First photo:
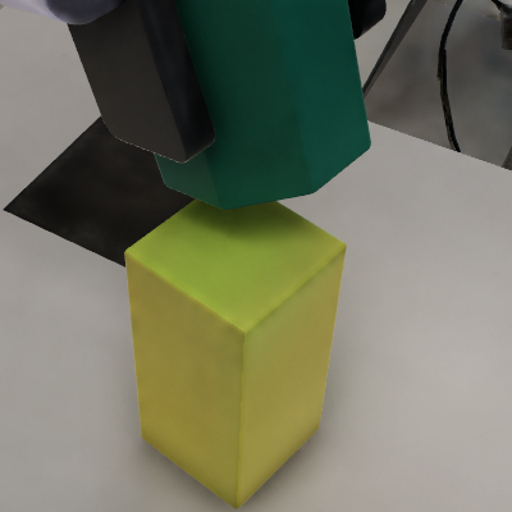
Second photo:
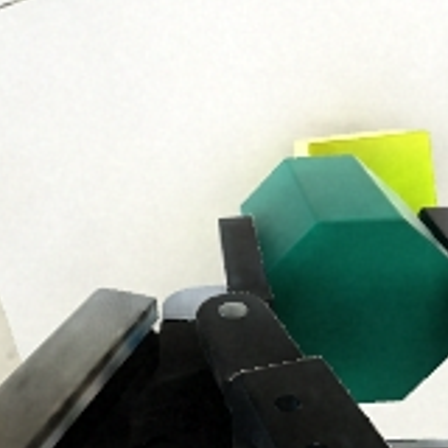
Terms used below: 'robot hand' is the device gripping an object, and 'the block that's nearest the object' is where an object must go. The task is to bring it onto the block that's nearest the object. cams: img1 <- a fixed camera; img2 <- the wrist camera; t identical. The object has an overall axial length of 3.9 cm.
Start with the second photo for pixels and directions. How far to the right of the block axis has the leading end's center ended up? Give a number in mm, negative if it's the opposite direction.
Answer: -14.0

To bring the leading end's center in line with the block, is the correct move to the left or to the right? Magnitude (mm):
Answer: 14.0 mm right

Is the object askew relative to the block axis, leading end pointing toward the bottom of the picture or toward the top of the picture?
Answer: up

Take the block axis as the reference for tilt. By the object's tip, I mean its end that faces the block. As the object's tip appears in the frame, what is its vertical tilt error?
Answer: Tip tilted up

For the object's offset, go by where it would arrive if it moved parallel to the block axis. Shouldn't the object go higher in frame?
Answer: Yes

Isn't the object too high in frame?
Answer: No

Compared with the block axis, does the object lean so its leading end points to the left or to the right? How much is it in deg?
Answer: 6° left

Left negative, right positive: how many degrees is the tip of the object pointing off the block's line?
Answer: -6°
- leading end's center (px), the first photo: [265, 145]
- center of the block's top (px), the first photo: [237, 246]
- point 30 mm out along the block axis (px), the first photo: [241, 111]
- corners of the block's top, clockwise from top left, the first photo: [120, 249], [230, 169], [350, 242], [244, 334]
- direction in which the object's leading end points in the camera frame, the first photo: [0.20, 0.69, 0.69]
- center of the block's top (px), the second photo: [374, 195]
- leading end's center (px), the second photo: [320, 232]
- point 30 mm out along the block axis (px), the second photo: [397, 207]
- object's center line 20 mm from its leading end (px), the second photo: [339, 269]
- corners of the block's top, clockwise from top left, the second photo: [306, 142], [430, 129], [443, 249], [319, 260]
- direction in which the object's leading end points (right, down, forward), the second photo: [-0.01, -0.27, 0.96]
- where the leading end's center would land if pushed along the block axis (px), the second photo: [316, 226]
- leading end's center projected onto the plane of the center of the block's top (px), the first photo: [262, 190]
